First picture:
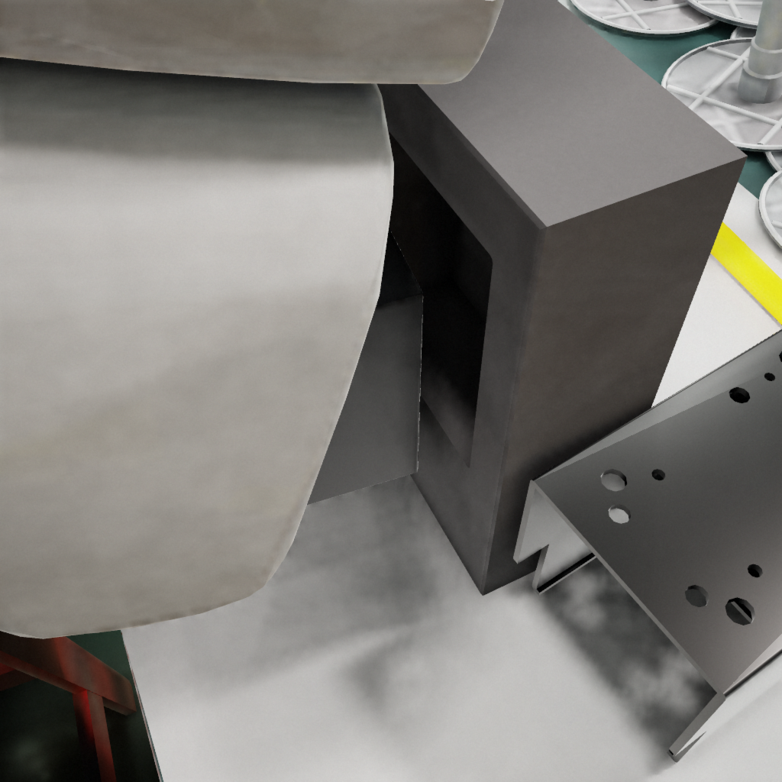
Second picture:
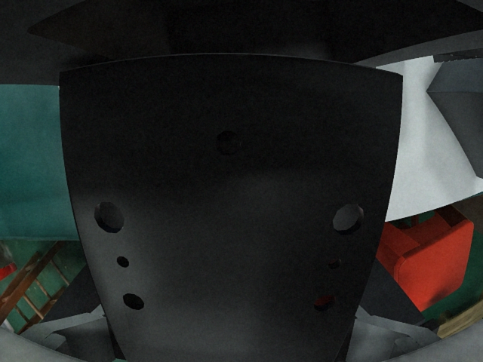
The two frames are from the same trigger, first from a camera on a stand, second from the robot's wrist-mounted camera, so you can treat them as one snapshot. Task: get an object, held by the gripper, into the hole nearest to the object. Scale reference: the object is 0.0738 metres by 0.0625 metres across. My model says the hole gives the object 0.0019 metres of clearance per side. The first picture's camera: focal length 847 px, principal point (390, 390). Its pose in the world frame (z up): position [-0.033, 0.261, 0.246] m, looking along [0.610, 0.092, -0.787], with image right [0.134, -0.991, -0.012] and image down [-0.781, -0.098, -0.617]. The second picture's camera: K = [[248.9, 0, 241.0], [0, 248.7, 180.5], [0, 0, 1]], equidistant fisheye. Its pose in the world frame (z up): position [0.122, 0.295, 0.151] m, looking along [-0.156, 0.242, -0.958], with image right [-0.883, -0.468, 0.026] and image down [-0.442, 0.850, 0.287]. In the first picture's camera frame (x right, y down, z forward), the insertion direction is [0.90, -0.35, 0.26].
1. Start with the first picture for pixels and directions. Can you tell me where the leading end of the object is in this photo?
(382, 310)
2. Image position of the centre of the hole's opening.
(415, 290)
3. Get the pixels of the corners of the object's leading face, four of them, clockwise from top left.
(341, 132), (425, 293), (419, 473), (353, 322)
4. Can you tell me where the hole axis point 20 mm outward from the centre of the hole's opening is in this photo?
(344, 316)
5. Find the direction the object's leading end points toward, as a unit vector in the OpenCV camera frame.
[0.94, -0.26, 0.20]
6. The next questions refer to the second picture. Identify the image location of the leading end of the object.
(231, 79)
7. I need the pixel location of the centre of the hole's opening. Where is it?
(270, 49)
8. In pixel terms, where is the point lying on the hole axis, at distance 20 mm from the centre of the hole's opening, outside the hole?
(277, 129)
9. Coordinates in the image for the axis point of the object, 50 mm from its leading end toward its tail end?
(230, 233)
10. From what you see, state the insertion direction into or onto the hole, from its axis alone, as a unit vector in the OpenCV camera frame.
[-0.10, -0.95, -0.29]
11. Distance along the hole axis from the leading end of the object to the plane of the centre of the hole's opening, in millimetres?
5.1 mm
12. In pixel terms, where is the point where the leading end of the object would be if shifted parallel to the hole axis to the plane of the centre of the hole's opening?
(229, 63)
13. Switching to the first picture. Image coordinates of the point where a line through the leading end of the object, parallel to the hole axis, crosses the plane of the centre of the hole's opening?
(398, 304)
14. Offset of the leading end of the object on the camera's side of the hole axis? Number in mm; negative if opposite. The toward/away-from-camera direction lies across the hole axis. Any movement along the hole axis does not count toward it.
-17.5
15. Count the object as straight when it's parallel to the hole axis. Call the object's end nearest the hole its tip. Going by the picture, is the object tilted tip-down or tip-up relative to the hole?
tip-down
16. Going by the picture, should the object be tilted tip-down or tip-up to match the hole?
tip-up
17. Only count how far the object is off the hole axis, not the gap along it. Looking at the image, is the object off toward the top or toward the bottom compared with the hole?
It's off toward the bottom of the image.
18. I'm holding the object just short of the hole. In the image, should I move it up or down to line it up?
up
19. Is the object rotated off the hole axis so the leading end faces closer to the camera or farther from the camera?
closer
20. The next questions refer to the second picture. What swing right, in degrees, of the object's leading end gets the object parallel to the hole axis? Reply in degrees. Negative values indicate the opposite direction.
-7
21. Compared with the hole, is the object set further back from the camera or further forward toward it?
Further back
